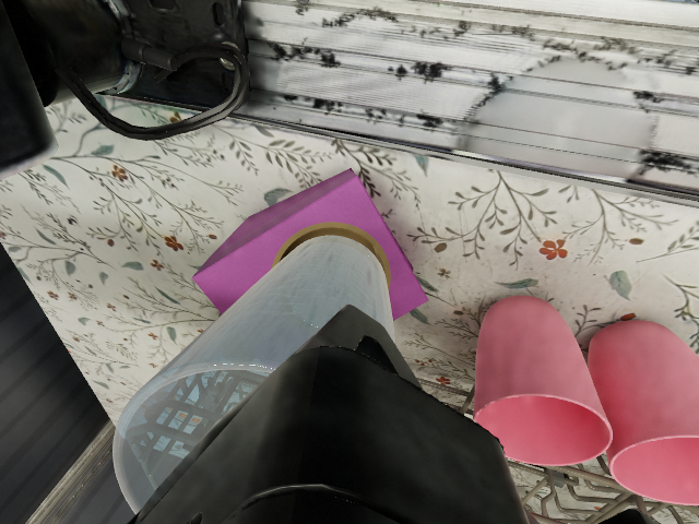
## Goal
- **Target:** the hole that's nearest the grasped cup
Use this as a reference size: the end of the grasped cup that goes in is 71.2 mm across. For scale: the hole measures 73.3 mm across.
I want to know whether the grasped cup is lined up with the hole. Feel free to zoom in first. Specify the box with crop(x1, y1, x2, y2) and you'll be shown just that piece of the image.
crop(180, 160, 400, 380)
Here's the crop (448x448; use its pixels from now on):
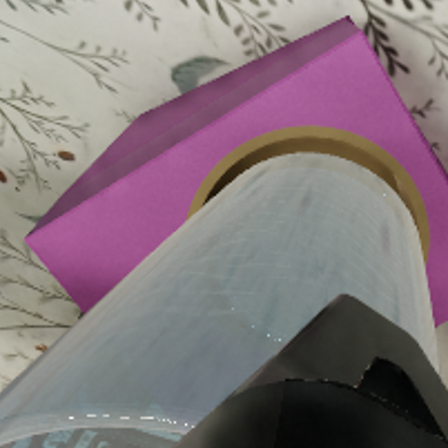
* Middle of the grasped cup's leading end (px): (312, 255)
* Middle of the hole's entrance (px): (308, 246)
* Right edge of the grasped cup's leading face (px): (420, 244)
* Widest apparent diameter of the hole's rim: 224 px
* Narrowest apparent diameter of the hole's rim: 208 px
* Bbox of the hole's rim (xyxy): [194, 136, 418, 347]
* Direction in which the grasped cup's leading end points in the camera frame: [0.10, -0.34, 0.93]
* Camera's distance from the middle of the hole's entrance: 24.3 cm
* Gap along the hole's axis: 14.9 mm
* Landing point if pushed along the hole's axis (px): (309, 239)
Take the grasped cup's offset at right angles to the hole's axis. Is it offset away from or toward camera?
Toward
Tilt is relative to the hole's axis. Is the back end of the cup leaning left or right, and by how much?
Left, 13°
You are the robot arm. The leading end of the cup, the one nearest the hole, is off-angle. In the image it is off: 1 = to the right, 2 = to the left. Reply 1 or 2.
1
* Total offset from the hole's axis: 2.8 mm
